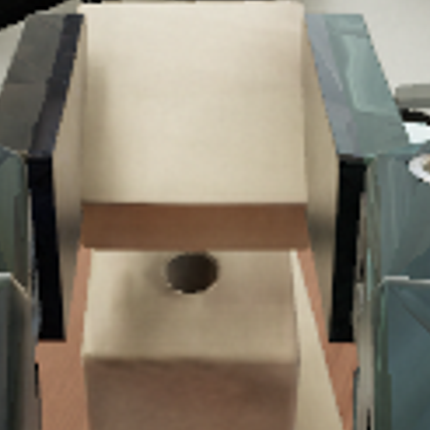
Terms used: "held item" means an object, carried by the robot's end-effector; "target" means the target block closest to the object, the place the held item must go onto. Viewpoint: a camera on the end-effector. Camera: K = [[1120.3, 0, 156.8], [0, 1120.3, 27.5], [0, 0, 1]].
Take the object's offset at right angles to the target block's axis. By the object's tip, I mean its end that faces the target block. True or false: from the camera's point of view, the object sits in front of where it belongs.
False

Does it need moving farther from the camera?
No.

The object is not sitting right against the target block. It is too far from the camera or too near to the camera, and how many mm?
Too far from the camera, by 2 mm.

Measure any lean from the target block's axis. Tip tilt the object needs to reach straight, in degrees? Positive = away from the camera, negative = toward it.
-20.6°

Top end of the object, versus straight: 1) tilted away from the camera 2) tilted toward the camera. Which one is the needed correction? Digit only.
1

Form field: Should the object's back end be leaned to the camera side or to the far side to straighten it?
The back end should be leaned 20.6° to the far side.
